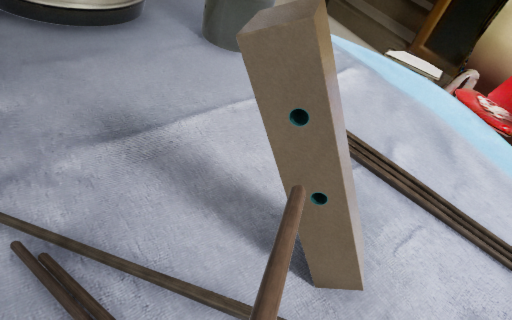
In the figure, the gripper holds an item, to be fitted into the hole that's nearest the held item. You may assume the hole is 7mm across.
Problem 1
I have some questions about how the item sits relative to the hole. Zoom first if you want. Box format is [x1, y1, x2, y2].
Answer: [190, 70, 390, 270]
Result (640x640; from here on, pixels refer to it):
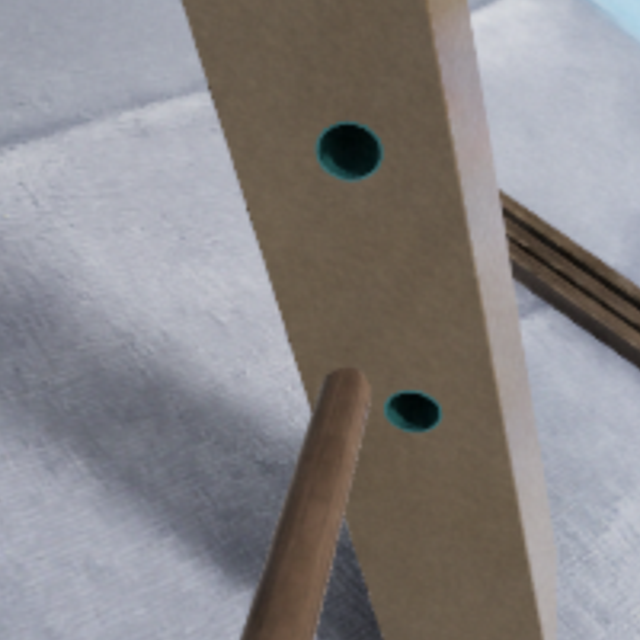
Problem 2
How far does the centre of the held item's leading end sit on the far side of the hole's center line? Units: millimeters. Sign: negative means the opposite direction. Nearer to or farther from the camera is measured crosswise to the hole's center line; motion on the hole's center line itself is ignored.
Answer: +2.2
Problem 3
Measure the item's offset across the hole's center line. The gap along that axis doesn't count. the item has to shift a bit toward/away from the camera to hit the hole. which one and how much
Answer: toward, 2.2 mm
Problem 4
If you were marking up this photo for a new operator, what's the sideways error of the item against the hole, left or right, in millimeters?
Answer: Right, 5.8 mm
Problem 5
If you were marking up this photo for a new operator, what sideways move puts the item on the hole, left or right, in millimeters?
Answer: Left, 5.8 mm
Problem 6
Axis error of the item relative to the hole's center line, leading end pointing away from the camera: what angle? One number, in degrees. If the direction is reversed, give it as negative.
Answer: +3.1
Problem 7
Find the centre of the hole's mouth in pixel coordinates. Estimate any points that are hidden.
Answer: (349, 151)
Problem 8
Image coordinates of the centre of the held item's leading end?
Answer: (348, 380)
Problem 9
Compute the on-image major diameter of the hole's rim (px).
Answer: 62 px
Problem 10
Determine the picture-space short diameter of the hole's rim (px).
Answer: 53 px
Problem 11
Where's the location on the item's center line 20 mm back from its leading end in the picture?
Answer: (303, 546)
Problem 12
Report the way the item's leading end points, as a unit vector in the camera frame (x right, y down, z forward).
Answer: [0.28, -0.55, 0.79]
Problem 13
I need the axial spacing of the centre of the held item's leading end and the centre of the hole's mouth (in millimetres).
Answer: 34.8 mm
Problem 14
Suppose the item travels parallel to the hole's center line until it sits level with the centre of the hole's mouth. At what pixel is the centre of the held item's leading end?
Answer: (394, 179)
